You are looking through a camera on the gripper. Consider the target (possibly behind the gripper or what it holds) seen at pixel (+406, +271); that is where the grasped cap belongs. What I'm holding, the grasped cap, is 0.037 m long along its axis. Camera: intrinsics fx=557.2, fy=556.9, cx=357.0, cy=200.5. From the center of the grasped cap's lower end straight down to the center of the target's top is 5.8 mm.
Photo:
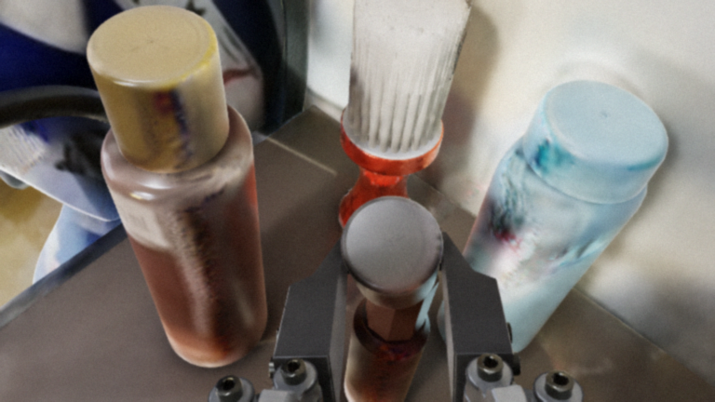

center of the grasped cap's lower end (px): [394, 267]
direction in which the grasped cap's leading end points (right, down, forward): [0.10, 0.31, 0.95]
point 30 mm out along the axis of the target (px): [420, 221]
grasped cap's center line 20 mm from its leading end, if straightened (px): [402, 234]
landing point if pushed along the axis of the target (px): [392, 275]
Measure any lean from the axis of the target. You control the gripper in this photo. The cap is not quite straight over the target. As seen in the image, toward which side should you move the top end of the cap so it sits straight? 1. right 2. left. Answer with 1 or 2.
1
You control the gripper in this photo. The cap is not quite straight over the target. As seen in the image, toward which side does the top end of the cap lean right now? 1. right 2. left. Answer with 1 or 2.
2
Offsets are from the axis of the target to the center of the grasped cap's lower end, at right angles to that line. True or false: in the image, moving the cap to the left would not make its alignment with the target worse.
False
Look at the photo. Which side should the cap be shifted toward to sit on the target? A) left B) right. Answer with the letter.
B
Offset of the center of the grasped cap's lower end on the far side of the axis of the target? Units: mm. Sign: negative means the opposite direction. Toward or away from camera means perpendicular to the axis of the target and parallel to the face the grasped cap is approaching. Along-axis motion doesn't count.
-3.4
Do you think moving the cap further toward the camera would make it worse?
Yes
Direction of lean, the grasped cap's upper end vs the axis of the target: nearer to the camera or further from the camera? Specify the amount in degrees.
22° nearer
